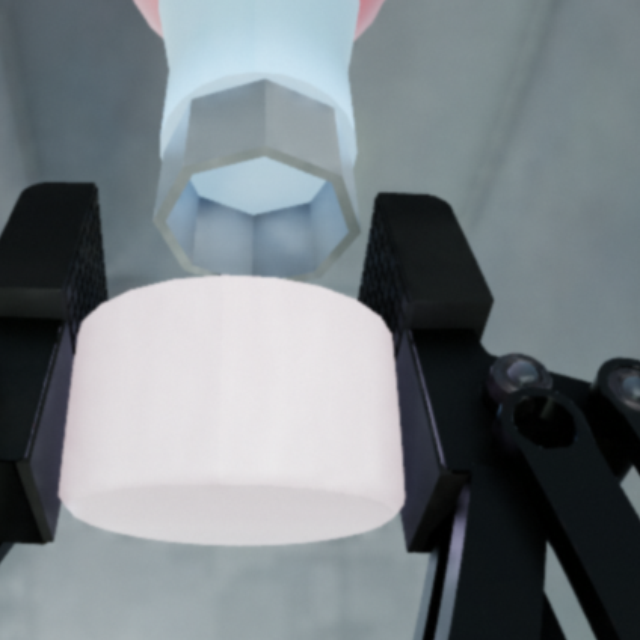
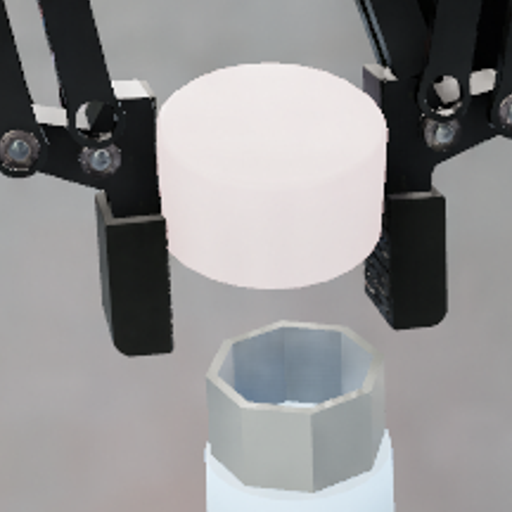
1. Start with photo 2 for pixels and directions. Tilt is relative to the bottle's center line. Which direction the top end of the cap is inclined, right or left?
It is inclined to the right.

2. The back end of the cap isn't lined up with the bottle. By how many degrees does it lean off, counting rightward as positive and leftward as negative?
+2.9°

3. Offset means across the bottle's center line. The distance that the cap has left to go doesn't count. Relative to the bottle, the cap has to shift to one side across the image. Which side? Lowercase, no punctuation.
right

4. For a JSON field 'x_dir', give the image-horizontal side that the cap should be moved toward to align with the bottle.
right

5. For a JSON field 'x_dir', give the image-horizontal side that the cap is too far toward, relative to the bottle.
left

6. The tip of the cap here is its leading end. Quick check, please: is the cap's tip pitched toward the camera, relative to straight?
No

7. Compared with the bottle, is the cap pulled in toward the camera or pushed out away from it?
Pushed out

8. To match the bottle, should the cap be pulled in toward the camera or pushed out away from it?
Pulled in
